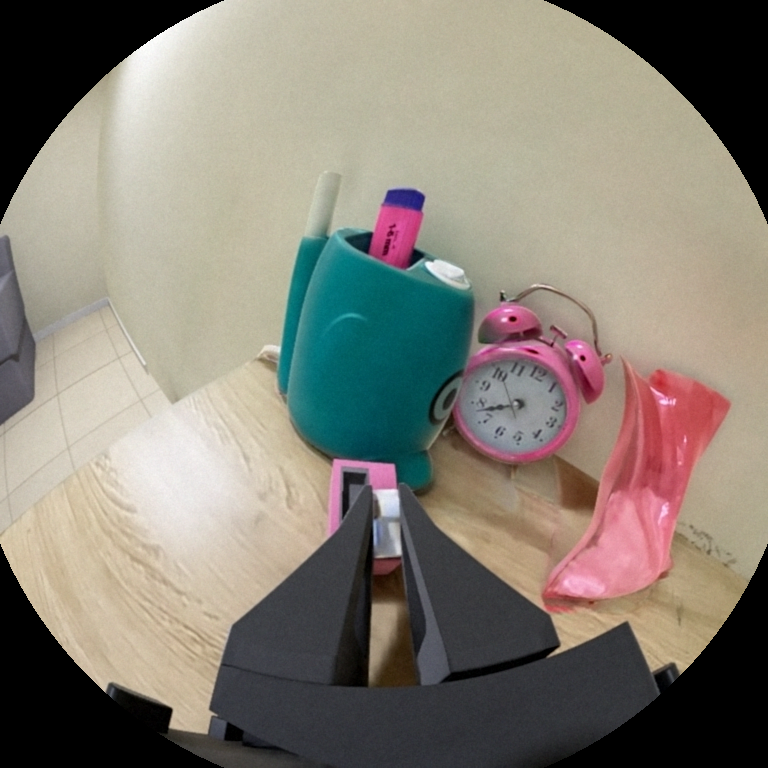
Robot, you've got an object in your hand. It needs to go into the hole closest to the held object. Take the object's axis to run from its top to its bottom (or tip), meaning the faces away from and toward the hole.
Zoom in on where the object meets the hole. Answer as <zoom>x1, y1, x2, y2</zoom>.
<zoom>270, 430, 520, 680</zoom>
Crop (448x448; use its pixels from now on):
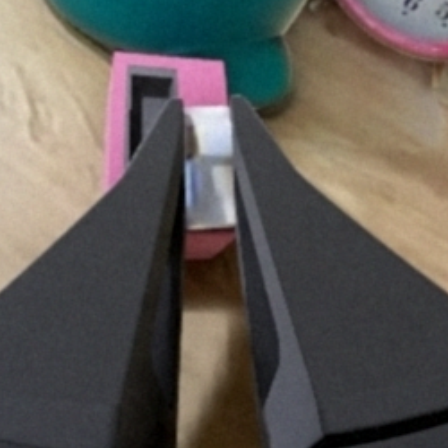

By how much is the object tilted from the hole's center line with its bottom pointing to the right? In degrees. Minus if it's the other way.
+1

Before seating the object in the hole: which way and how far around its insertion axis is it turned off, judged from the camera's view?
counterclockwise 2°

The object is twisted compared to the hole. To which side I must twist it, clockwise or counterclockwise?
Clockwise

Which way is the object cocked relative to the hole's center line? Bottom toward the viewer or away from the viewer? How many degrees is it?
12° away

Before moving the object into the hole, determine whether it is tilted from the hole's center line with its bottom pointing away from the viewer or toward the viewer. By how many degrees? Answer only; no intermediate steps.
12° away

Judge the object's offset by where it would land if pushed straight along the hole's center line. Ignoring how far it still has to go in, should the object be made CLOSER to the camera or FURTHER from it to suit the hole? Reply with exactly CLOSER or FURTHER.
FURTHER
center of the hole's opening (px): (152, 121)
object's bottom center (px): (205, 171)
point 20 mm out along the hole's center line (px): (165, 80)
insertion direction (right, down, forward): [-0.22, 0.75, 0.62]

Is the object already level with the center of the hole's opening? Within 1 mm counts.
no
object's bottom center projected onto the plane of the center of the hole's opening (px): (196, 184)
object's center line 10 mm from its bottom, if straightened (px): (216, 154)
